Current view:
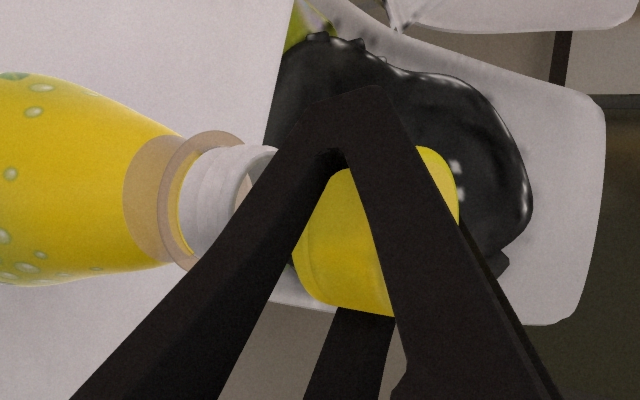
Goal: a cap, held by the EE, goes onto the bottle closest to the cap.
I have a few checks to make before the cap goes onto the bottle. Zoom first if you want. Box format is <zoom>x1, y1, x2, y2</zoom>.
<zoom>190, 70, 450, 330</zoom>
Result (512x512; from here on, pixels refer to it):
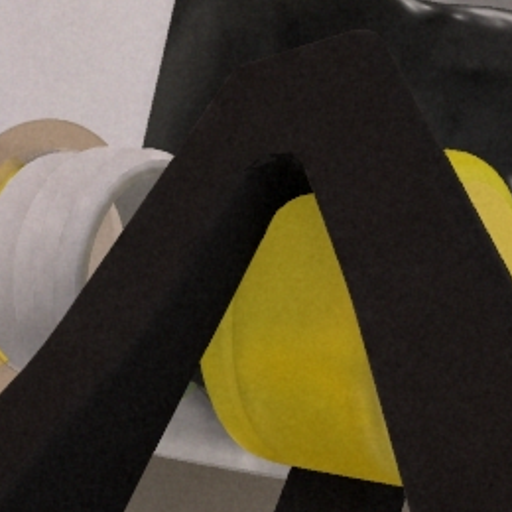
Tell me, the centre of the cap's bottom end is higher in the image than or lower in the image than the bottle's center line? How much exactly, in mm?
0 mm
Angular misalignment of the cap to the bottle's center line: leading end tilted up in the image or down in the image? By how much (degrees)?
1° up
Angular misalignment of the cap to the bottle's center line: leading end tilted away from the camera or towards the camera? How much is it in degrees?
1° away
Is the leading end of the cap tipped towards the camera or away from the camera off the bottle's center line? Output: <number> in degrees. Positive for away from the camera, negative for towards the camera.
1
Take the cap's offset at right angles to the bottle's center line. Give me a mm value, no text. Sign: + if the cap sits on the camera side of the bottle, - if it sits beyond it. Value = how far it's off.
3
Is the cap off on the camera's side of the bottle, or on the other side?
the camera's side
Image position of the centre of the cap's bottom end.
(296, 297)
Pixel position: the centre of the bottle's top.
(157, 276)
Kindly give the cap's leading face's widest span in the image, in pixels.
327
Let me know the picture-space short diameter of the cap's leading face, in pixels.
185
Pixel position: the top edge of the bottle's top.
(173, 156)
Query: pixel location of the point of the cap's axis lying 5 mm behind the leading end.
(340, 303)
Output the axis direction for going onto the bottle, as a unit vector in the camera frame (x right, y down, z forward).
[-0.82, -0.09, 0.57]
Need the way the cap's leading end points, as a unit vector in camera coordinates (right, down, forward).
[-0.80, -0.11, 0.59]
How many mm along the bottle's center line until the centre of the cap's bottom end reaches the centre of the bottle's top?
19 mm
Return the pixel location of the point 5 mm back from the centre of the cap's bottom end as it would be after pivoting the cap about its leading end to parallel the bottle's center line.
(341, 302)
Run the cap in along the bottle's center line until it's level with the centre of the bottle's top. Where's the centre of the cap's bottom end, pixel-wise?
(141, 277)
